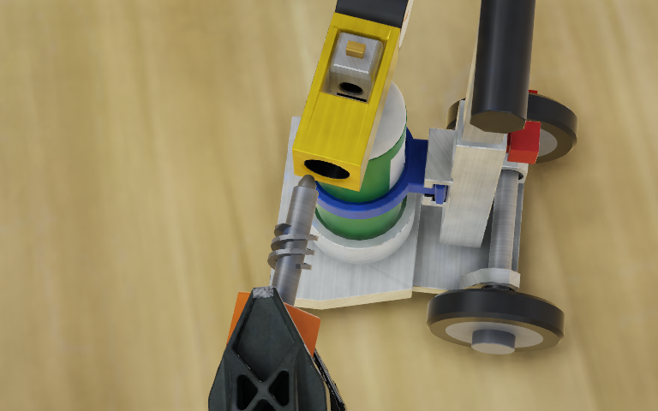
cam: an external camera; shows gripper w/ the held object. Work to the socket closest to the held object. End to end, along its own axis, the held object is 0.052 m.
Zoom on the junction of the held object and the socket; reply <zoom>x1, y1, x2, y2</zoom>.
<zoom>220, 120, 390, 290</zoom>
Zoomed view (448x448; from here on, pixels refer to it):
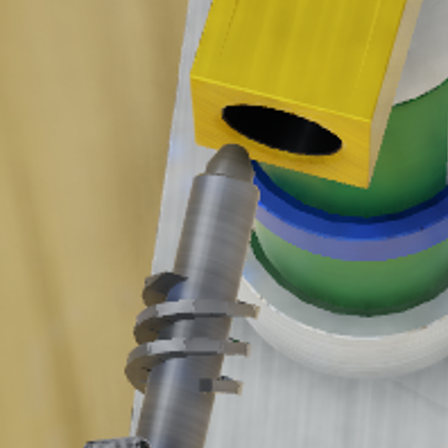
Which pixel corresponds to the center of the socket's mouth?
(280, 133)
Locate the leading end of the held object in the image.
(235, 146)
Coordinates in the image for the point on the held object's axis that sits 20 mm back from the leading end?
(194, 332)
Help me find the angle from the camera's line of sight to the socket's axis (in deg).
71
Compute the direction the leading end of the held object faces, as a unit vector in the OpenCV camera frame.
[0.21, -0.95, 0.25]
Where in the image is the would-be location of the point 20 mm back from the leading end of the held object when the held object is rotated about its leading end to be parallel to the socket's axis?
(180, 326)
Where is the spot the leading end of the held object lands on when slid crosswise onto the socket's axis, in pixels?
(272, 160)
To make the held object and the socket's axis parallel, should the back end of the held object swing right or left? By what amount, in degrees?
4° left
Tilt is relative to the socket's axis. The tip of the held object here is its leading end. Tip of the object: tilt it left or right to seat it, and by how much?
Right by 4°
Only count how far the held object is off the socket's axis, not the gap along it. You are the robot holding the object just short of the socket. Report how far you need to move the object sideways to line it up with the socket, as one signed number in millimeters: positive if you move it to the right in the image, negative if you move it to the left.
+4.0 mm
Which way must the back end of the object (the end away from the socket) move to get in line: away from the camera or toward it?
Toward it
